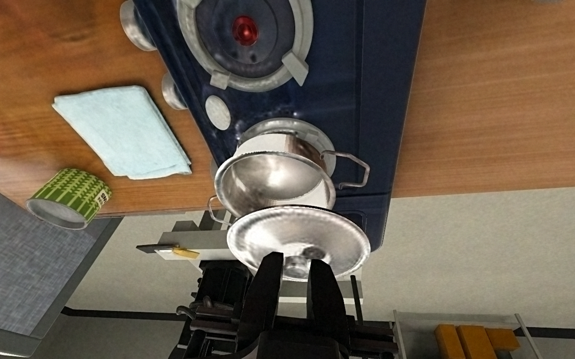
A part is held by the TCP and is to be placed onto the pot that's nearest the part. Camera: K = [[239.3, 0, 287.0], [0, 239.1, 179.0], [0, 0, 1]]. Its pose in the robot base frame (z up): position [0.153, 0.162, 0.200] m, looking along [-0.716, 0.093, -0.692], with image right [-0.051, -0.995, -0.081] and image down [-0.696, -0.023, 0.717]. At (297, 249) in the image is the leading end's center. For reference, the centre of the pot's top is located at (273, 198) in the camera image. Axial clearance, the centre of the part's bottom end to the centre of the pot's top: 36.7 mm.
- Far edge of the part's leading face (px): (291, 278)
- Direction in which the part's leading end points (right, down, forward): [0.09, -0.70, 0.71]
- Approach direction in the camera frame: [0.08, -0.72, 0.69]
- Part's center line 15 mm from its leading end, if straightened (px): (296, 270)
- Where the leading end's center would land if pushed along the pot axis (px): (300, 206)
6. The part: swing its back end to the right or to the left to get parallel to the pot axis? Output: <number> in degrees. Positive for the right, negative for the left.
0.9
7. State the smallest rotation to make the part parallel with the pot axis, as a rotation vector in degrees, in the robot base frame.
[1, -2, 0]
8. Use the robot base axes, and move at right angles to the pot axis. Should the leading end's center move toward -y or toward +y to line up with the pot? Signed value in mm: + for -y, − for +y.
-20.0
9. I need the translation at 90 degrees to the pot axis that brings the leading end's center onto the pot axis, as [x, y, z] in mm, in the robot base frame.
[8.7, 20.0, 0.0]
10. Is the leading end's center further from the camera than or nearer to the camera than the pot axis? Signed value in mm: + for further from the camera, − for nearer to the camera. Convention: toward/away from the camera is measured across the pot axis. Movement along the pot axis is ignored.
6.2
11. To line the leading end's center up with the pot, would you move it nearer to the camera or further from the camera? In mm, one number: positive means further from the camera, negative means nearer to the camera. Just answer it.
-6.2
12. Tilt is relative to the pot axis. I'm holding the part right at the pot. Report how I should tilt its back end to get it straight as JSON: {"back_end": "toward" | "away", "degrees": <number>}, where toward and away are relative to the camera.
{"back_end": "away", "degrees": 1.6}
